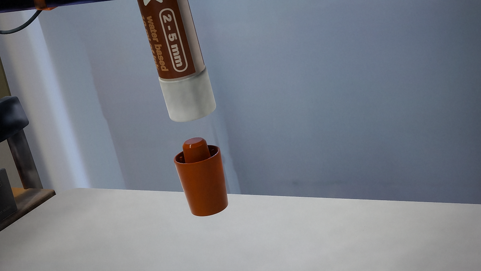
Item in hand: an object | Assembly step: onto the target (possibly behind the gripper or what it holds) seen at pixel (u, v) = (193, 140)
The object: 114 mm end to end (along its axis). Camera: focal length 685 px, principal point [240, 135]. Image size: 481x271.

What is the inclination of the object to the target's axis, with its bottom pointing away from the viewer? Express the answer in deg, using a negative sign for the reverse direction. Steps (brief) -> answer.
If it were straight, the object would be seen about 74° from end-on
It's seen about 69° from end-on
Its upper end leans 74 - 69 = 5° toward the viewer, so its bottom points away from the viewer
Answer: 5
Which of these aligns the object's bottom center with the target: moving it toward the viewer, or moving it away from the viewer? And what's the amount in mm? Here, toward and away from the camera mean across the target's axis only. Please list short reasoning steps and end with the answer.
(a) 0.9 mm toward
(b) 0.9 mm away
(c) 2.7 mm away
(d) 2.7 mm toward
Bottom at [193, 111], target at [193, 140]
Gap along the axis ≈ 10.2 mm
Pushed straight on, it lands at [199, 136]
Its miss has a component of 2.3 px away from the viewer
Scale that way ≈ 0.84 px/mm
Offset = 2.3 / 0.84 = 2.7 mm
Answer: d
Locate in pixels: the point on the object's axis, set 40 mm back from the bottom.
[165, 9]
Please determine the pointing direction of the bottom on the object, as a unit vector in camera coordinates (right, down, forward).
[0.22, 0.89, 0.41]
